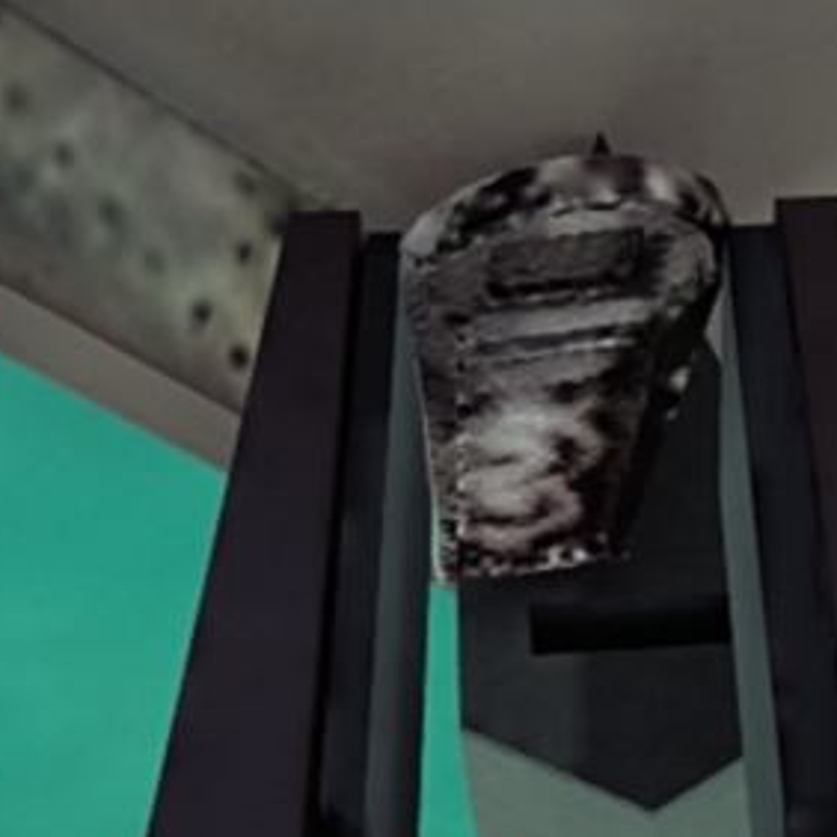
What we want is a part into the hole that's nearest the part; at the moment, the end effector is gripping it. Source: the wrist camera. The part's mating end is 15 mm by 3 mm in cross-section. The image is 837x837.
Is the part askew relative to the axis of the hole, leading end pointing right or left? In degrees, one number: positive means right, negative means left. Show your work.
Leading end at (530, 554)
50 mm back along its center line: (568, 231)
If it were straight, that would be at (484, 85)
The difference has a component of 75.3 px right
At about 17.37 px/mm, that's 75.3 / 17.37 = 4.3 mm
Its back end leans asin(4.3 / 50) = 5° that way, so its leading end points left
=> -5
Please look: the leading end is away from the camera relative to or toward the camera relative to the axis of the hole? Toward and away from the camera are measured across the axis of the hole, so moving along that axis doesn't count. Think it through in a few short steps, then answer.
Leading end at (530, 554), hole at (638, 623)
Gap along the axis ≈ 2.1 mm
Pushed straight in, it lands at (532, 569)
Its miss has a component of 60.4 px away from the camera
Scale that way ≈ 11.39 px/mm
Offset = 60.4 / 11.39 = 5.3 mm
=> away
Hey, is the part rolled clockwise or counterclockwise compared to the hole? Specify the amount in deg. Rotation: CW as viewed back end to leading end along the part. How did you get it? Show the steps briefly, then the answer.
Across its leading end, its midline runs from (434, 569) to (625, 539)
Matched to the hole, that would run from (433, 556) to (626, 552)
So it's rolled about 8° counterclockwise
=> counterclockwise, 8 deg
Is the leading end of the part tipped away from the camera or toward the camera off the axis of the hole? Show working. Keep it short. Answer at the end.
If it were straight, the part would be seen about 33° from end-on
It's seen about 21° from end-on
Its back end leans 33 - 21 = 12° toward the camera, so its leading end points away from the camera
=> away
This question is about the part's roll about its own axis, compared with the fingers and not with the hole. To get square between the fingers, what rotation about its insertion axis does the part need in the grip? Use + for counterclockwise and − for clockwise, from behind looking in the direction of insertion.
-9°
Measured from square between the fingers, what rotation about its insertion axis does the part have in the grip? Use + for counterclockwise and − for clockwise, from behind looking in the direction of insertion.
9°
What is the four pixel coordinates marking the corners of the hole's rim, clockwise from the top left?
(527, 605), (745, 591), (751, 641), (529, 655)
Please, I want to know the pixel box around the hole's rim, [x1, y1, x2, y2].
[527, 591, 751, 655]
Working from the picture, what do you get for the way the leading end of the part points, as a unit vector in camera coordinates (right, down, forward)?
[-0.06, 0.50, 0.87]
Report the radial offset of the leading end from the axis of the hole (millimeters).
9.4 mm
